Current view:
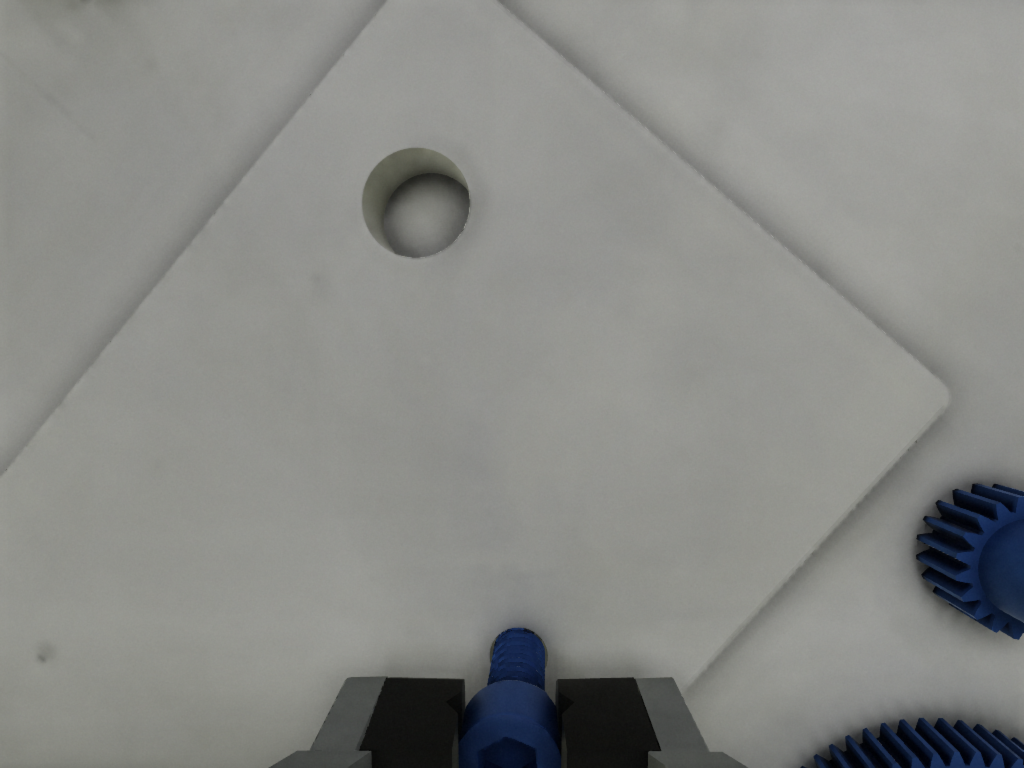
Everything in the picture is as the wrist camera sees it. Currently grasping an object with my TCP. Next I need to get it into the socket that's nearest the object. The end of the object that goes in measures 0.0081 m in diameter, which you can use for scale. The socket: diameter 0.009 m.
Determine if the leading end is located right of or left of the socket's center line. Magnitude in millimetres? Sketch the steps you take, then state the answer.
Leading end at [519, 651], socket at [518, 656]
Gap along the axis ≈ 0.3 mm
Pushed straight in, it lands at [519, 650]
Its miss has a component of 0.3 px right
Scale that way ≈ 6.34 px/mm
Offset = 0.3 / 6.34 = 0.0 mm
Answer: 0.0 mm
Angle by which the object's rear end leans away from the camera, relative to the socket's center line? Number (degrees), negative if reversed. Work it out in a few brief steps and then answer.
Leading end at [519, 651]
20 mm back along its center line: [512, 726]
If it were straight, that would be at [512, 722]
The difference has a component of 3.7 px farther from the camera
At about 7.72 px/mm, that's 3.7 / 7.72 = 0.5 mm
Its rear end leans asin(0.5 / 20) = 1° that way, so its leading end points closer to the camera
Answer: 1
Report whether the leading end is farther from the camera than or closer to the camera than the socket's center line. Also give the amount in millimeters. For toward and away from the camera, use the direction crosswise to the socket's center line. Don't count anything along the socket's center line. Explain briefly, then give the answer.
Leading end at [519, 651], socket at [518, 656]
Gap along the axis ≈ 0.3 mm
Pushed straight in, it lands at [519, 650]
Its miss has a component of 5.7 px closer to the camera
Scale that way ≈ 6.22 px/mm
Offset = 5.7 / 6.22 = 0.9 mm
Answer: 0.9 mm closer
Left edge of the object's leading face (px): [493, 648]
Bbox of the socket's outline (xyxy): [490, 628, 546, 684]
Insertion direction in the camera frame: [0.05, -0.04, 1.00]
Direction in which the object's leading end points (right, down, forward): [0.06, -0.06, 1.00]
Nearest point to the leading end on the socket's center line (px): [518, 657]
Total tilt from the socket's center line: 1 deg
